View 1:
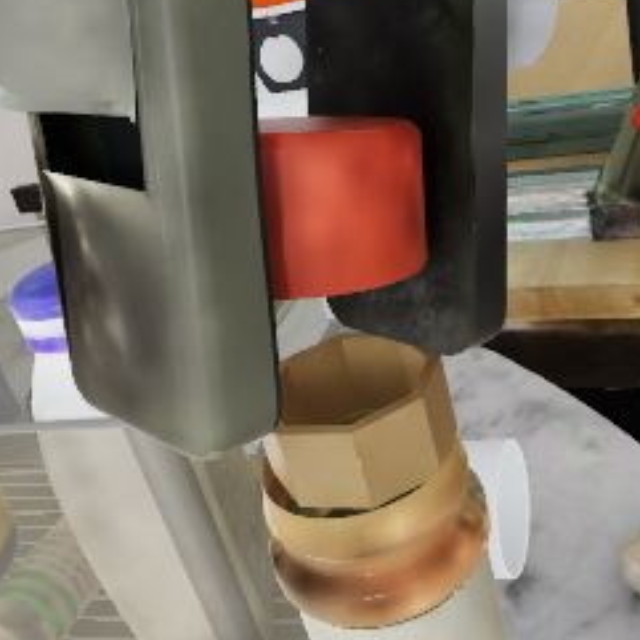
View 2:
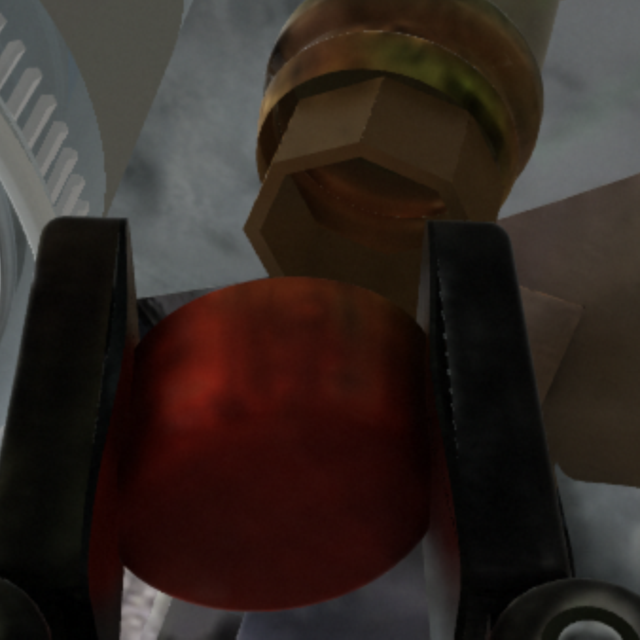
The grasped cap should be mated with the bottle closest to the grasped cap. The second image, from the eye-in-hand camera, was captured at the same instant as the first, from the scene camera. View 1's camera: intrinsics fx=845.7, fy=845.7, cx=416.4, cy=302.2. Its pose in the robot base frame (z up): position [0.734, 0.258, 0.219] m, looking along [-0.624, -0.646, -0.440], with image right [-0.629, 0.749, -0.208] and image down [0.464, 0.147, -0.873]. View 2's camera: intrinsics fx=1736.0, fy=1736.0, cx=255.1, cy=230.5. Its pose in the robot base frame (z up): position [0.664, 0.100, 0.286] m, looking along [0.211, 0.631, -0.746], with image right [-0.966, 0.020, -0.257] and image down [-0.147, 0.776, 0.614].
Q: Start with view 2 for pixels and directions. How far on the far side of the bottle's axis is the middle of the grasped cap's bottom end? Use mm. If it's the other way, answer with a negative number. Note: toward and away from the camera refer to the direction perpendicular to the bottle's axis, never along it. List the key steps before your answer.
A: View 2: leading end at [276, 389], bottle at [363, 243]
View 1: leading end at [300, 265], bottle at [345, 377]
Let g be the gap along the axis, d the offset away from view 2's camera, and s the offset to the right in view 2
s ≈ -2.8 mm
In view 2 it looks 13.3 mm out along the axis: 0.65 g + 0.76 d + 0.01 s = 13.3
In view 1 it looks 11.4 mm out along the axis: 0.87 g - 0.46 d + 0.2 s = 11.4
Solving: g = 15.9 mm, d = 4.0 mm
=> 4.0

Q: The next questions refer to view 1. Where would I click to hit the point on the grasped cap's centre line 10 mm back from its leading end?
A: [294, 158]

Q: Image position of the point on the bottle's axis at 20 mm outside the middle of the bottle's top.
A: [294, 206]

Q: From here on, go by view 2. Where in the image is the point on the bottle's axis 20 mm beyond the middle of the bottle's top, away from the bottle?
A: [309, 404]

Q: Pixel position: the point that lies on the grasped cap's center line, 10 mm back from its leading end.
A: [279, 482]

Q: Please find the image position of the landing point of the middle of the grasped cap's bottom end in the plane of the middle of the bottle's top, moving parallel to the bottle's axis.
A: [321, 264]

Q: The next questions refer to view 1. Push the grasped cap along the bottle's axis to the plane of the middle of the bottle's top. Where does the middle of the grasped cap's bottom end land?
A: [342, 402]
